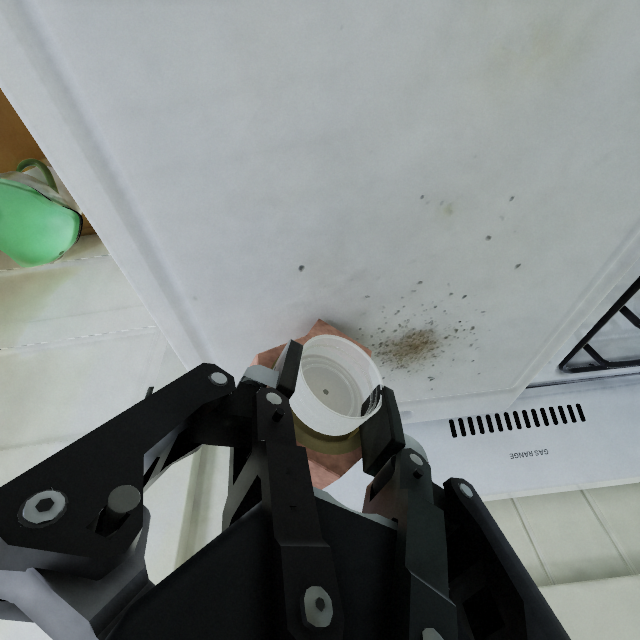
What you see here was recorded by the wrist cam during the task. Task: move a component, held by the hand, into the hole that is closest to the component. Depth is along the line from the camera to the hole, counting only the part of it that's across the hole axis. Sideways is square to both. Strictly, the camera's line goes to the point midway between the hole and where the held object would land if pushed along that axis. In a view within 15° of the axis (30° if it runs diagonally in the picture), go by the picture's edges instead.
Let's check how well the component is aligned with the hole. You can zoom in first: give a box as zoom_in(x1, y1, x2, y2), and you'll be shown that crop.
zoom_in(240, 330, 410, 500)
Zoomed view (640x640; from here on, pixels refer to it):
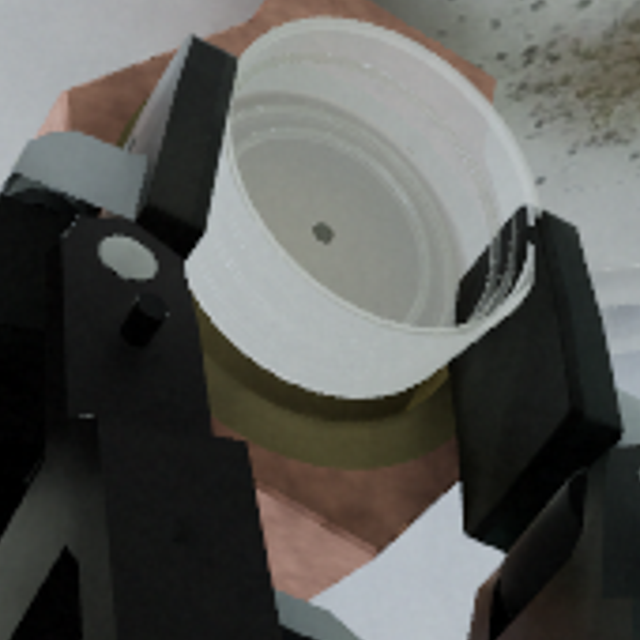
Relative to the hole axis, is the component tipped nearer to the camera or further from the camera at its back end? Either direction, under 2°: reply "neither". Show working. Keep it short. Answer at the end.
If it were straight, the component would be seen about 41° from end-on
It's seen about 41° from end-on
Its back end leans 41 - 41 = 0°
Final answer: neither
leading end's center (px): [320, 236]
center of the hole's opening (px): [315, 241]
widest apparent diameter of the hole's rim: 370 px
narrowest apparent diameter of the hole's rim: 281 px
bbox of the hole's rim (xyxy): [146, 91, 470, 422]
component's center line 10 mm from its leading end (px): [357, 197]
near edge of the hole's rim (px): [207, 355]
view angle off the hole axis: 41°
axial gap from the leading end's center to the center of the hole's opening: 4.0 mm
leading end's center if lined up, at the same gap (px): [329, 226]
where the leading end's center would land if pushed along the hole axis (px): [306, 250]
